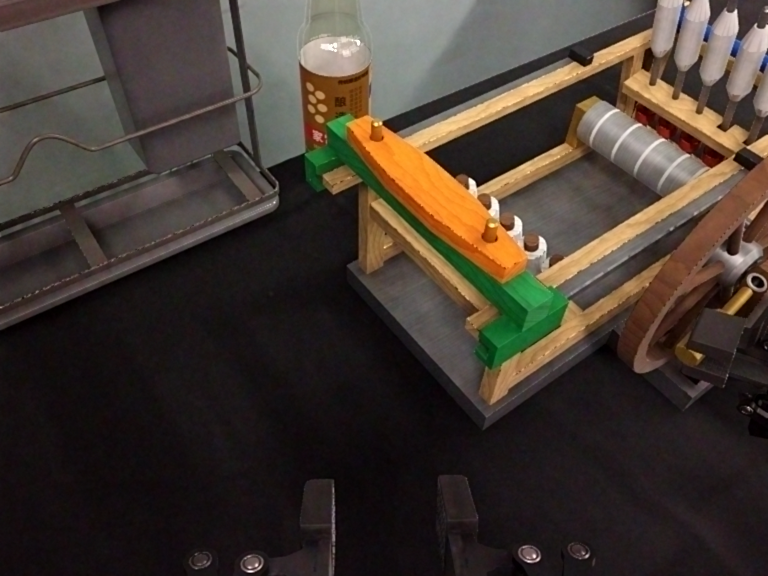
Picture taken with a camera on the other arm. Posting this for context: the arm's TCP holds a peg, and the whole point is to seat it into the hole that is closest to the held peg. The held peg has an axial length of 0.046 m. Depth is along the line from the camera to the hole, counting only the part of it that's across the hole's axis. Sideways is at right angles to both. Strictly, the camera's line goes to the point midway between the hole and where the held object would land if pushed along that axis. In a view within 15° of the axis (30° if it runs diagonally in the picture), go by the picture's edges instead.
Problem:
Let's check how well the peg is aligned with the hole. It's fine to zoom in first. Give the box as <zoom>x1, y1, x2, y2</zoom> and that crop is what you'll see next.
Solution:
<zoom>668, 260, 768, 360</zoom>
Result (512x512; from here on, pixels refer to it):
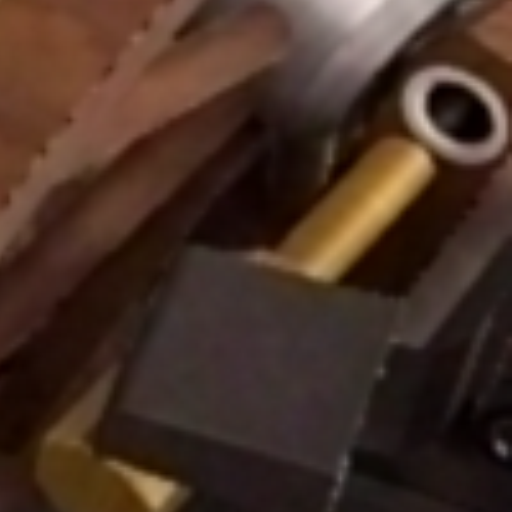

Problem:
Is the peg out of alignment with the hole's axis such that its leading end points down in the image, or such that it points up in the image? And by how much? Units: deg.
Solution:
up, 7 deg

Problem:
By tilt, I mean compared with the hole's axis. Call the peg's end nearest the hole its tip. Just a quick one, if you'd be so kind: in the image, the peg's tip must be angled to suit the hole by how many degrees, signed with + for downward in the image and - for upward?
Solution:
+7°

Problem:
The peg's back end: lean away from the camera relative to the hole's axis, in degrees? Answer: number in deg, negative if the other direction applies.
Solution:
5

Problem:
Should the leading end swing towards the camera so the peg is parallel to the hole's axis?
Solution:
no

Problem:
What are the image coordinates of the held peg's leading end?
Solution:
(409, 154)

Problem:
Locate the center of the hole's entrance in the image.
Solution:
(455, 114)

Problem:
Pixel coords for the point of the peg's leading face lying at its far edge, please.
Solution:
(393, 166)

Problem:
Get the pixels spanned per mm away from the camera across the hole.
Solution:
9.2

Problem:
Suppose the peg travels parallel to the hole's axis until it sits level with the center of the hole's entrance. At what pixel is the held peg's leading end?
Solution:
(460, 115)

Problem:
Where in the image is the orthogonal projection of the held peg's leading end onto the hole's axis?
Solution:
(405, 153)
